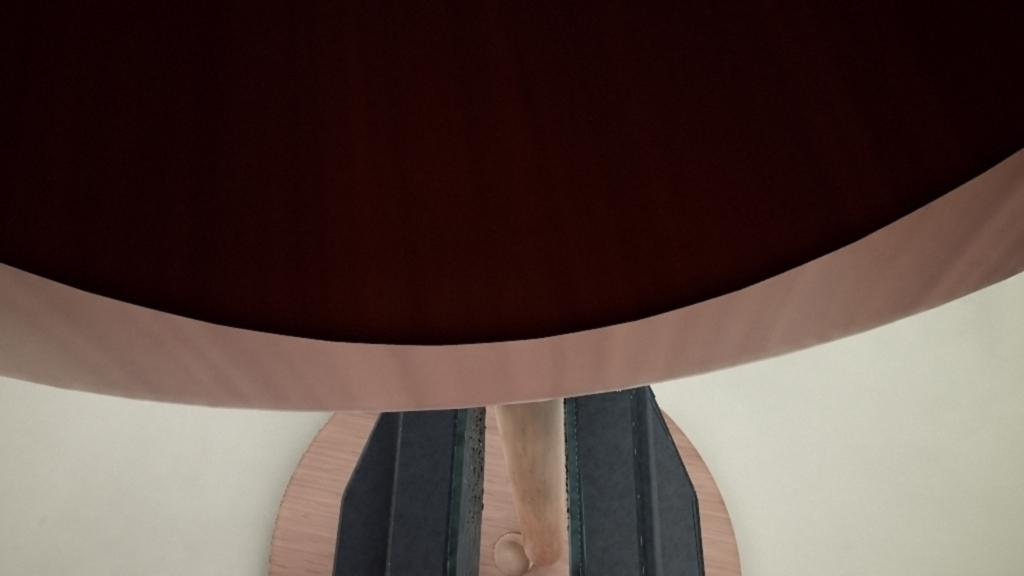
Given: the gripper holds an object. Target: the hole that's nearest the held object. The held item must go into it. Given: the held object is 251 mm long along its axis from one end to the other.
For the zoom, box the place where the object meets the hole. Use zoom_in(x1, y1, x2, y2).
zoom_in(480, 426, 630, 576)
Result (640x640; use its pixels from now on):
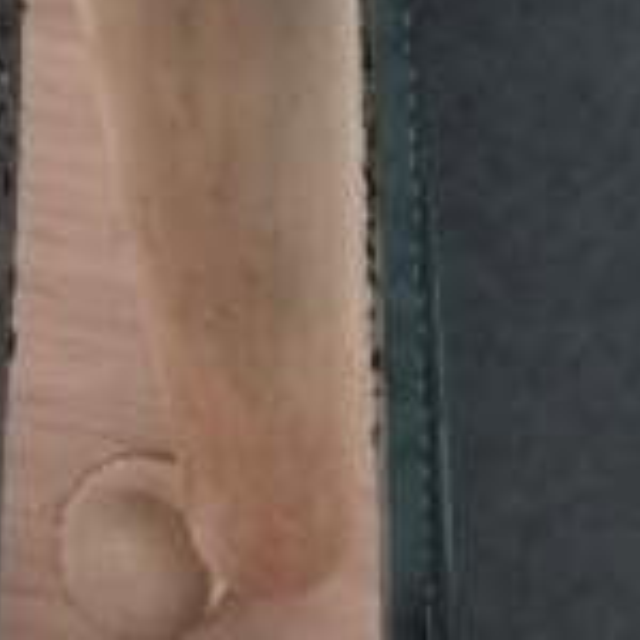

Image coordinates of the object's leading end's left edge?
(188, 513)

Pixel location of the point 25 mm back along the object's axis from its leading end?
(264, 434)

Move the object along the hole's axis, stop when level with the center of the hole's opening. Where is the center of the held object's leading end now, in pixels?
(258, 533)

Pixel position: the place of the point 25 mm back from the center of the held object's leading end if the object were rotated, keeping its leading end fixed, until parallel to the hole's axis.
(344, 418)

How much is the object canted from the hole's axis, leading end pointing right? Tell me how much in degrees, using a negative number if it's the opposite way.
12

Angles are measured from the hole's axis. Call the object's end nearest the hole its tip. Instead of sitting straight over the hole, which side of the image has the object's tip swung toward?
Right

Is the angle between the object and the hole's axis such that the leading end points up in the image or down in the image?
up

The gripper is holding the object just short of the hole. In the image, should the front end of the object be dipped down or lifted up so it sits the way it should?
down

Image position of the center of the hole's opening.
(148, 544)

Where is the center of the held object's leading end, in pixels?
(273, 513)

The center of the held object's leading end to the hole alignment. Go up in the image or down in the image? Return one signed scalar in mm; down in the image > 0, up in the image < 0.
1.1

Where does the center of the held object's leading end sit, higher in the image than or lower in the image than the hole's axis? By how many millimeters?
1.1 mm higher

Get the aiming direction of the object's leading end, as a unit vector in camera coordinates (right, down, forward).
[0.06, 0.47, 0.88]
